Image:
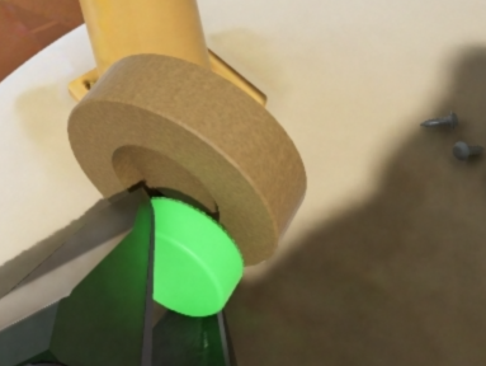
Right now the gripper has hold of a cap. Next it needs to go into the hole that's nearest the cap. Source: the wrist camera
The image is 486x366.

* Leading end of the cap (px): (187, 243)
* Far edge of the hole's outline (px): (151, 211)

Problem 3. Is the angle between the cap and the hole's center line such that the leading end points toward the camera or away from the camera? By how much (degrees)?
Away, 8 deg

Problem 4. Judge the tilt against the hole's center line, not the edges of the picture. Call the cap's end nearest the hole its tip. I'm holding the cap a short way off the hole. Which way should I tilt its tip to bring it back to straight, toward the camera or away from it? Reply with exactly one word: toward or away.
toward
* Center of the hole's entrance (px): (163, 189)
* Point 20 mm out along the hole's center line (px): (123, 246)
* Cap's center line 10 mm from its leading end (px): (168, 270)

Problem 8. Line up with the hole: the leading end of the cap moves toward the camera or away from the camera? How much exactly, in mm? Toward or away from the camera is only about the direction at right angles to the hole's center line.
Toward, 2.2 mm

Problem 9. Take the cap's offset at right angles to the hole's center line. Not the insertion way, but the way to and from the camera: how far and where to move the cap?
2.2 mm closer to the camera
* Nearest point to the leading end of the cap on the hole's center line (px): (148, 211)
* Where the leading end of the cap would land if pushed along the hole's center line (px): (201, 220)
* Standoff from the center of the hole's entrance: 8.2 mm
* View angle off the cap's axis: 59 deg
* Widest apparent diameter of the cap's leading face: 125 px
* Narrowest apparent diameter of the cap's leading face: 64 px
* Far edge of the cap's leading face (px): (168, 266)
